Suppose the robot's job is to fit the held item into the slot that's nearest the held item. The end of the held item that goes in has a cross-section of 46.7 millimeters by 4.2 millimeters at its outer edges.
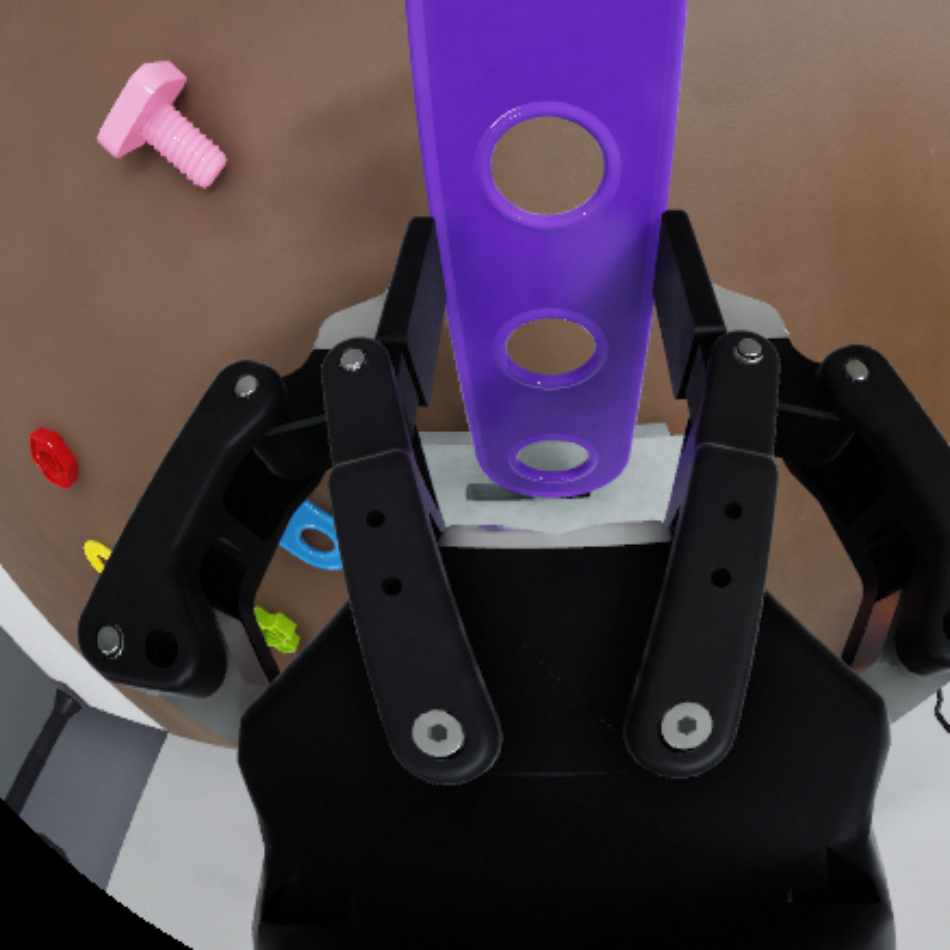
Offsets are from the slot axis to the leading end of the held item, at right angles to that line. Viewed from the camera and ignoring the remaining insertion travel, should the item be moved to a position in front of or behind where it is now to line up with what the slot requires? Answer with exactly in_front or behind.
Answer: behind
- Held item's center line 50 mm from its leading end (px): [552, 413]
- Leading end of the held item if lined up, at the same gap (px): [525, 479]
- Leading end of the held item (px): [553, 494]
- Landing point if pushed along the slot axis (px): [554, 506]
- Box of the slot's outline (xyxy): [464, 480, 591, 500]

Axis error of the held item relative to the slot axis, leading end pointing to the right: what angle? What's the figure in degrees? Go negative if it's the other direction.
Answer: -2
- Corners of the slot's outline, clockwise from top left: [465, 483], [590, 480], [591, 497], [464, 500]

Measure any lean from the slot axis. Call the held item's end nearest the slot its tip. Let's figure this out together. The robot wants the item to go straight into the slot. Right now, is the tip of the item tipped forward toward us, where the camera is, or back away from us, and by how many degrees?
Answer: Forward toward us, 4 degrees.
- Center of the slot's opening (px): [527, 491]

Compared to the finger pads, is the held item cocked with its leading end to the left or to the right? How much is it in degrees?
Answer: 0°
